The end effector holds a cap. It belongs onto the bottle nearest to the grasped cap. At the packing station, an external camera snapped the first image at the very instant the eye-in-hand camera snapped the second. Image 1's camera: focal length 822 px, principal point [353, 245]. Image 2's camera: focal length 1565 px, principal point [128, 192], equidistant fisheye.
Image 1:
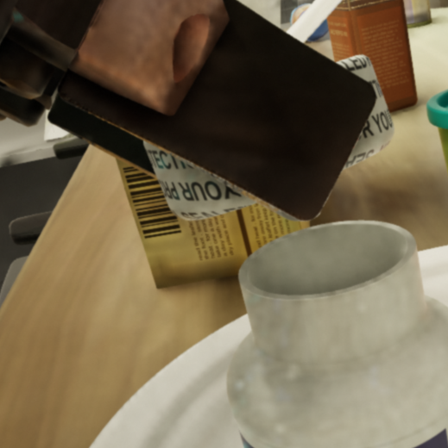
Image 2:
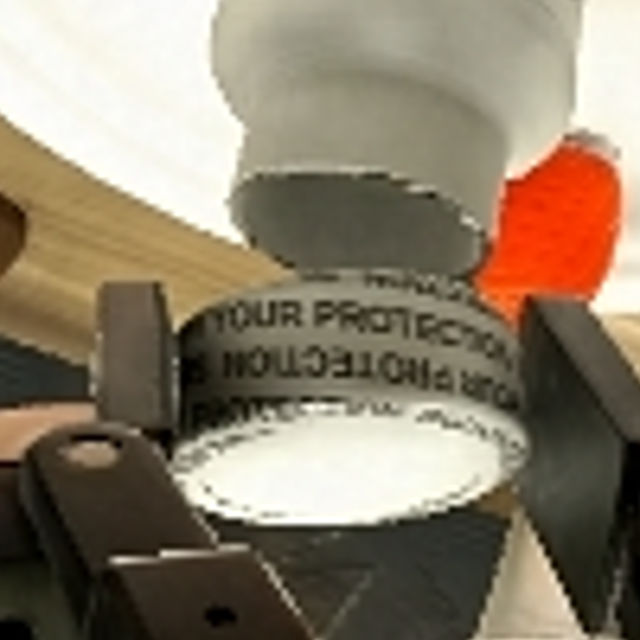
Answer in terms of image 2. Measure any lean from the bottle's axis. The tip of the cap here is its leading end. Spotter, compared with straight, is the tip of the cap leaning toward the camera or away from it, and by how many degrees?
Away from the camera, 3°
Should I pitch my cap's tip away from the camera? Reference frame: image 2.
No.
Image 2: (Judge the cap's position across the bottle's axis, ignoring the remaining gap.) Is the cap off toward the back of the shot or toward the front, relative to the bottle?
Toward the front
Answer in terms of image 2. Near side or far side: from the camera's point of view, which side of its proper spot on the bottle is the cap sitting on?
Near side
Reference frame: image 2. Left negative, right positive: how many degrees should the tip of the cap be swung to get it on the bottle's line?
15°
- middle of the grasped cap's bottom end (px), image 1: [287, 180]
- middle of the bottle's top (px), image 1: [326, 255]
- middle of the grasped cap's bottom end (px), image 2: [338, 343]
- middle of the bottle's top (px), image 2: [358, 234]
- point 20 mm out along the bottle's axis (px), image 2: [323, 391]
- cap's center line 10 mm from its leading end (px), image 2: [344, 427]
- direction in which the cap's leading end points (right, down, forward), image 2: [0.00, -0.87, 0.50]
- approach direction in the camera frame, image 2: [0.25, -0.87, 0.43]
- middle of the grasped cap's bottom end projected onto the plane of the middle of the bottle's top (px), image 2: [364, 220]
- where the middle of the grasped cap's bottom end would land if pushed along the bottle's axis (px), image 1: [305, 263]
